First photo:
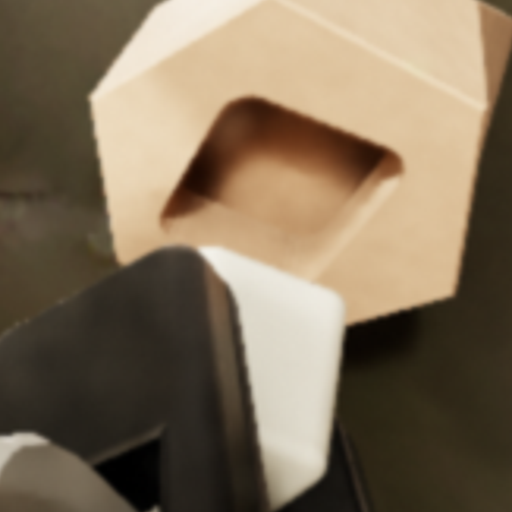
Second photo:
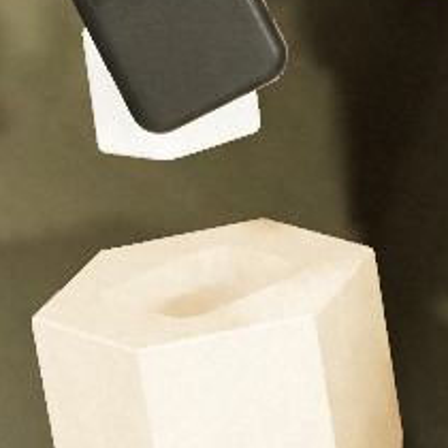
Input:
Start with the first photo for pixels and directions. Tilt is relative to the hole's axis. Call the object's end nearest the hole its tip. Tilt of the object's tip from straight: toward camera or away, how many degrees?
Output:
Toward, 4°

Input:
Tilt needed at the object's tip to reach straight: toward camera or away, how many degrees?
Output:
Away, 4°
